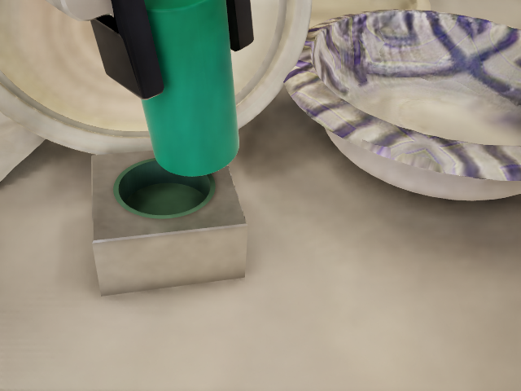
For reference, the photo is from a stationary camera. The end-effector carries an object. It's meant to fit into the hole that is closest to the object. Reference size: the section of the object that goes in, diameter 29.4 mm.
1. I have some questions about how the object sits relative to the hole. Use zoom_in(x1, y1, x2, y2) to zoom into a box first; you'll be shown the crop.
zoom_in(60, 20, 370, 330)
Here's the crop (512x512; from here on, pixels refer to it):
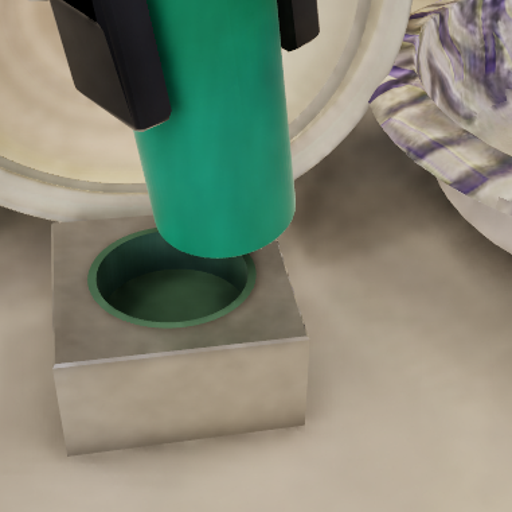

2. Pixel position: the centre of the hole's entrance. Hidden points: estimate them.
(172, 273)

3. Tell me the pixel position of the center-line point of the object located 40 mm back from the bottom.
(198, 41)

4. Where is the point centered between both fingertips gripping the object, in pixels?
(200, 66)

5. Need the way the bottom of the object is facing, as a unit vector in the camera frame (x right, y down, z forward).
[0.04, 0.69, 0.73]

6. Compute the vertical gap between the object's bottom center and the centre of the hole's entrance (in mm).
11.8 mm

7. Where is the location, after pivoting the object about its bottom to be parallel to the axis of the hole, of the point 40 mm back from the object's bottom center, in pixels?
(223, 25)

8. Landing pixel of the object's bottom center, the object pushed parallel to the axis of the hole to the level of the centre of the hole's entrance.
(226, 255)

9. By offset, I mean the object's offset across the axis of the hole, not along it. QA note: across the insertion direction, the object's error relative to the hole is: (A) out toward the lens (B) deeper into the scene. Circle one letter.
B

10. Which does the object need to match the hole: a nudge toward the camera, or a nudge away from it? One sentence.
It needs a nudge toward the camera.

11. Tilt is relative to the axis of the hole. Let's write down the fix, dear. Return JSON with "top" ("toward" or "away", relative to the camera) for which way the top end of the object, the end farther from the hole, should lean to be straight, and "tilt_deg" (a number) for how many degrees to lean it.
{"top": "away", "tilt_deg": 7}

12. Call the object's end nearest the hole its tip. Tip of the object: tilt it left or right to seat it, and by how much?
Left by 7°

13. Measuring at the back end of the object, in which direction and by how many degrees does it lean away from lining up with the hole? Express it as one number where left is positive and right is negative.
+7°
